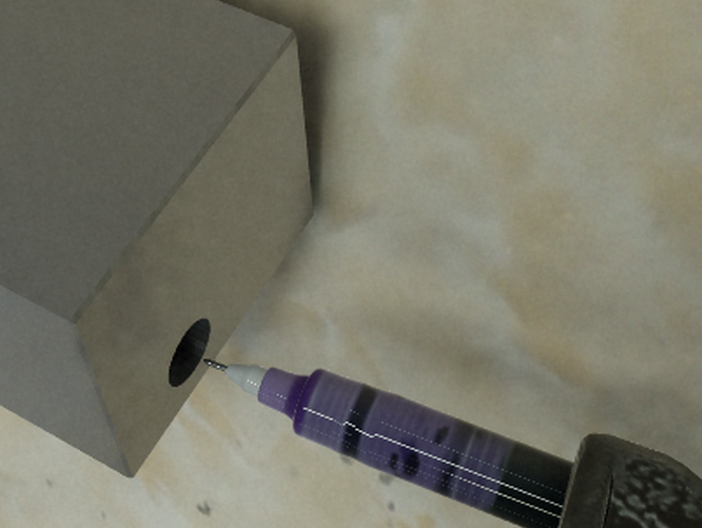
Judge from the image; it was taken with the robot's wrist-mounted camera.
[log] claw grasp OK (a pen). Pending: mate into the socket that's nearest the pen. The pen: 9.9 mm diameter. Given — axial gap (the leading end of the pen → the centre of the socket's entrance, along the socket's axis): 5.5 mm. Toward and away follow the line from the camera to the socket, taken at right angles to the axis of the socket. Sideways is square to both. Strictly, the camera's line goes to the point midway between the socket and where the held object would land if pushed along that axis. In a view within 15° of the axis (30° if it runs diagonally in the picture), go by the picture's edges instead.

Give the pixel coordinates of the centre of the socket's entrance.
(189, 352)

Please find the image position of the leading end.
(203, 360)

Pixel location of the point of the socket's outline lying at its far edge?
(201, 358)

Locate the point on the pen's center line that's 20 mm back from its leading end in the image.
(342, 414)

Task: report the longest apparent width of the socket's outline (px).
75

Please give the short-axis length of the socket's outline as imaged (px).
27

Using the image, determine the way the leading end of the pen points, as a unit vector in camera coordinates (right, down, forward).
[-0.92, -0.30, 0.26]

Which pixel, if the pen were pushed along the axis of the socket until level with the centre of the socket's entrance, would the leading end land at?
(169, 342)

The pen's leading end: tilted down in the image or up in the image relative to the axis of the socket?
Down

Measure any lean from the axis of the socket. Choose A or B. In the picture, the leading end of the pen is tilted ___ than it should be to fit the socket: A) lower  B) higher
A

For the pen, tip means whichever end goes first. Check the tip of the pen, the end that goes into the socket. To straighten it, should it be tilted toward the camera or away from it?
Away from it

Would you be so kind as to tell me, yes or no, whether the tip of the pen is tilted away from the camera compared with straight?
No

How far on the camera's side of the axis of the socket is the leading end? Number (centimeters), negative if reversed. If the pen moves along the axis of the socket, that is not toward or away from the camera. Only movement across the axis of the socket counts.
0.84

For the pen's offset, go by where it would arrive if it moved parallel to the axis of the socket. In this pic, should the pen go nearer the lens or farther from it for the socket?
Farther
